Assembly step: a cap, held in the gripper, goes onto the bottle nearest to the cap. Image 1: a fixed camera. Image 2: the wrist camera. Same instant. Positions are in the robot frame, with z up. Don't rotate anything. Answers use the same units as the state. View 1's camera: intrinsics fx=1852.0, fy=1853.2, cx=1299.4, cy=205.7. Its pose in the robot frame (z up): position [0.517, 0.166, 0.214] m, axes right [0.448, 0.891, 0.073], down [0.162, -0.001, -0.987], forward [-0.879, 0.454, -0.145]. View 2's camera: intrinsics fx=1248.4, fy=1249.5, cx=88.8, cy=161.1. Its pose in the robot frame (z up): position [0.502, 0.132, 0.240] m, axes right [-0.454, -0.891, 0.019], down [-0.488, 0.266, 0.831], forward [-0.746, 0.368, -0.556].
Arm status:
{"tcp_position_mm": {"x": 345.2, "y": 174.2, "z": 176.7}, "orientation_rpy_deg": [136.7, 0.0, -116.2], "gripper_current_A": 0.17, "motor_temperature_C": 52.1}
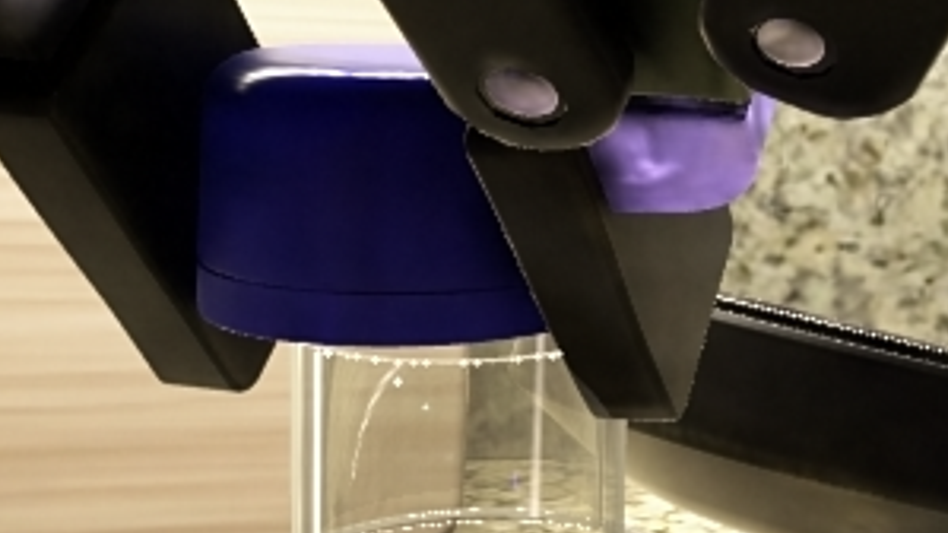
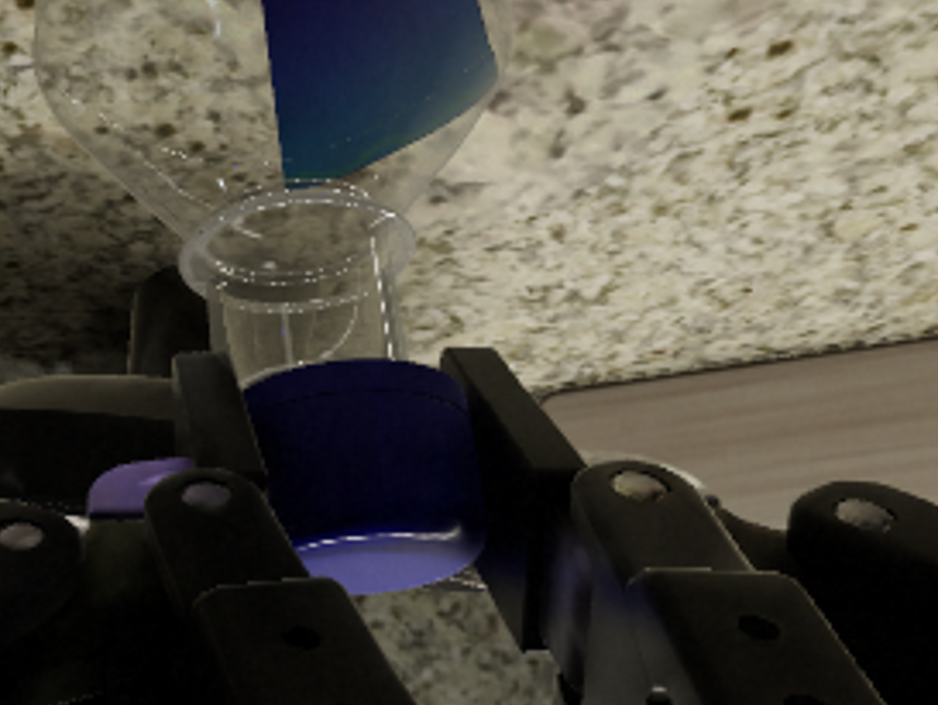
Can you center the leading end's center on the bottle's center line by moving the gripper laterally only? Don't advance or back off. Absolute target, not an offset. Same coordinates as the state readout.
{"x": 344.6, "y": 178.0, "z": 176.7}
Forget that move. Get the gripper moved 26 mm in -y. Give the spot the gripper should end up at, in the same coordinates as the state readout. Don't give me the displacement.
{"x": 345.2, "y": 148.2, "z": 176.7}
